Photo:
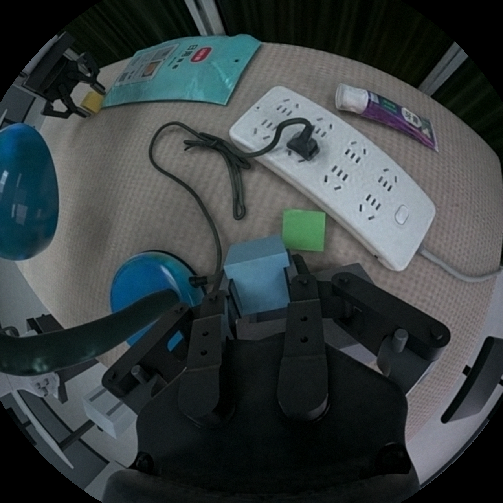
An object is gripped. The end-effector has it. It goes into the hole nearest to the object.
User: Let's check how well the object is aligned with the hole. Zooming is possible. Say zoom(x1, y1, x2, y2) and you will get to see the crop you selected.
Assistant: zoom(170, 200, 340, 370)
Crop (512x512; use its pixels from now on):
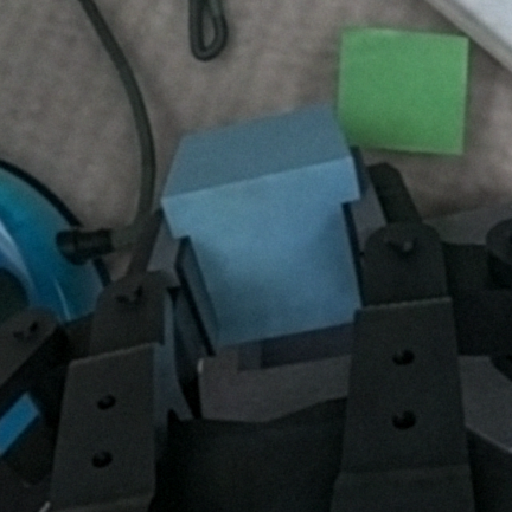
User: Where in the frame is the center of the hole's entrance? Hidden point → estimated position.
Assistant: (312, 308)
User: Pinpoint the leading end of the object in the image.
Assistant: (292, 286)
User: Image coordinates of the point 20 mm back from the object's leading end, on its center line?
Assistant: (273, 211)
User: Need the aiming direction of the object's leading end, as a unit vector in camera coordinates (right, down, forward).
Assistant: [0.23, 0.90, 0.36]
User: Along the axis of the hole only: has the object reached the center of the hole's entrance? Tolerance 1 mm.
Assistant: No
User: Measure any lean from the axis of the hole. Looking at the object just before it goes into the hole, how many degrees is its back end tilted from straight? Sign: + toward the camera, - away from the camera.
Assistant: -4.4°
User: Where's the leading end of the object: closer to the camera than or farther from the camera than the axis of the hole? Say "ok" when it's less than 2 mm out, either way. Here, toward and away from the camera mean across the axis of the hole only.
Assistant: Closer
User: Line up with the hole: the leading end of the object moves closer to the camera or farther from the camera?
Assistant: Farther
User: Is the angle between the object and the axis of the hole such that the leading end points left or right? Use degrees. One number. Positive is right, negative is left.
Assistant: -1.1
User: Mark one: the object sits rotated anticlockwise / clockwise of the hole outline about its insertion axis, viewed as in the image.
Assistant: anticlockwise
